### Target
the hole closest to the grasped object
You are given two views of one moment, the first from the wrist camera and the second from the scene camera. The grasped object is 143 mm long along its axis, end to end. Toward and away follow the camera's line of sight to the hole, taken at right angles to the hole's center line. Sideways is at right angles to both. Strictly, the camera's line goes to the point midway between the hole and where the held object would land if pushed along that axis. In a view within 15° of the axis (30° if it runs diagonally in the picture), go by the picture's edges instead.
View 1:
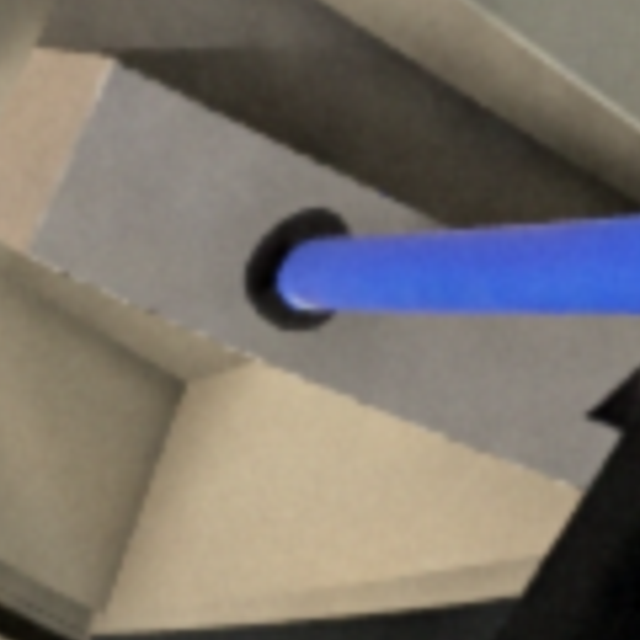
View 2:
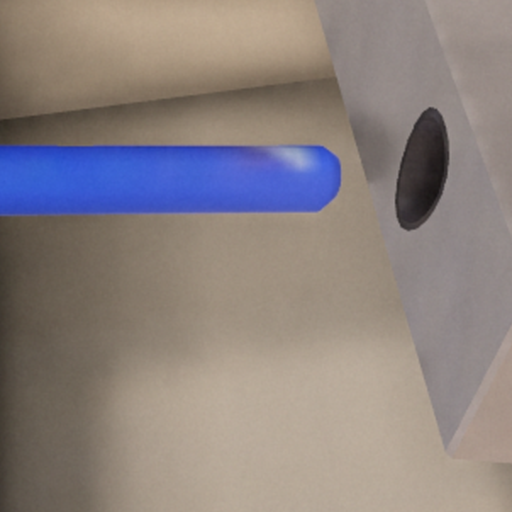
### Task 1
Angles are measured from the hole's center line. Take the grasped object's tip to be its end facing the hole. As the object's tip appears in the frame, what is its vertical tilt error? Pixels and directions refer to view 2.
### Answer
Tip tilted up

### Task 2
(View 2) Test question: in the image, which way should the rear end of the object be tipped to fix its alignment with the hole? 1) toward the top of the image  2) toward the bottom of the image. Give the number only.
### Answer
1

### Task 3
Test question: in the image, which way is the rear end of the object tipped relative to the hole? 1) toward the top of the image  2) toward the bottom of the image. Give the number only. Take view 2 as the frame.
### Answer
2

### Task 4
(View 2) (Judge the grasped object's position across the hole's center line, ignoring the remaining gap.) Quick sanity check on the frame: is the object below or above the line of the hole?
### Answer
Below

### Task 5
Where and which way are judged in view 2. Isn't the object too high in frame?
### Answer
No

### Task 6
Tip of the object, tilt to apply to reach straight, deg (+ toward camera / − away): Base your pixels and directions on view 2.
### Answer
-3°

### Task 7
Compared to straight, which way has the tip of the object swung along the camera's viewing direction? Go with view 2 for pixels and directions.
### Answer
Toward the camera

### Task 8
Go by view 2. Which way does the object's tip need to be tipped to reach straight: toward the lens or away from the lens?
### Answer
Away from the lens, by 3°.

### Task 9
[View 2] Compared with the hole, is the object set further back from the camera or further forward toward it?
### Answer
Further forward

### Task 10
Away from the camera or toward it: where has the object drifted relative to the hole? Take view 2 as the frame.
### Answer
Toward it

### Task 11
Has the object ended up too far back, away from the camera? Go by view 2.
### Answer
No
